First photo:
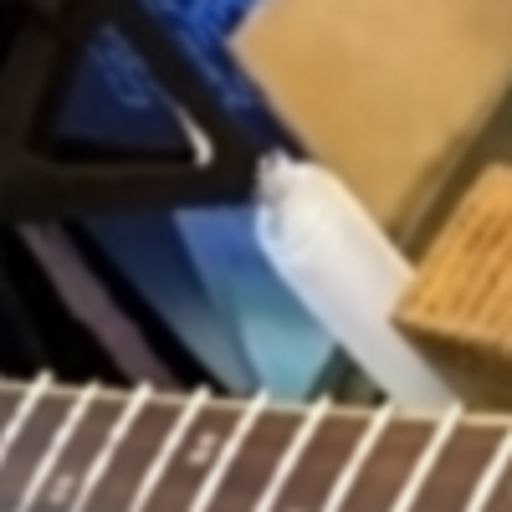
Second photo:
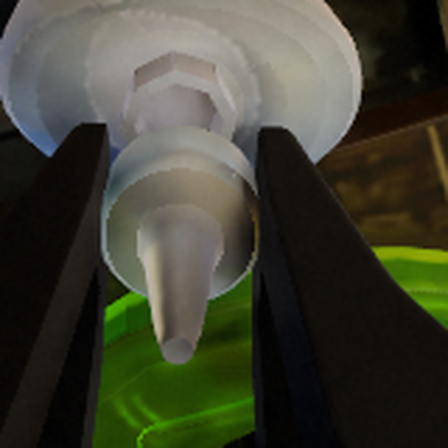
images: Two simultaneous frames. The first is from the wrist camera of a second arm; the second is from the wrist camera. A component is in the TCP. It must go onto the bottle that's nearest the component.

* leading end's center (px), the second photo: (181, 198)
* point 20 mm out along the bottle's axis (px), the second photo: (184, 197)
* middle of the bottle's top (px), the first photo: (265, 168)
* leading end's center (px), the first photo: (241, 185)
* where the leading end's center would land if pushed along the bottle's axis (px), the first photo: (246, 191)
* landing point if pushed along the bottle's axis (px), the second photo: (180, 190)
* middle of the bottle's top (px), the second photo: (179, 125)
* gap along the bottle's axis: 2.1 mm

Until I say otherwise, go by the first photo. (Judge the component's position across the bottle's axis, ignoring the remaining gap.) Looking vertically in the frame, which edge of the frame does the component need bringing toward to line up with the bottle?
The top edge

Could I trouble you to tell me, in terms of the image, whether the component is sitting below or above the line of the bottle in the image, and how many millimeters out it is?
Below, 7.6 mm
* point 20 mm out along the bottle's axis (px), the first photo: (219, 110)

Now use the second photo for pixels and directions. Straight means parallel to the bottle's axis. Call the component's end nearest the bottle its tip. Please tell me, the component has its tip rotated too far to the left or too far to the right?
Too far to the right.
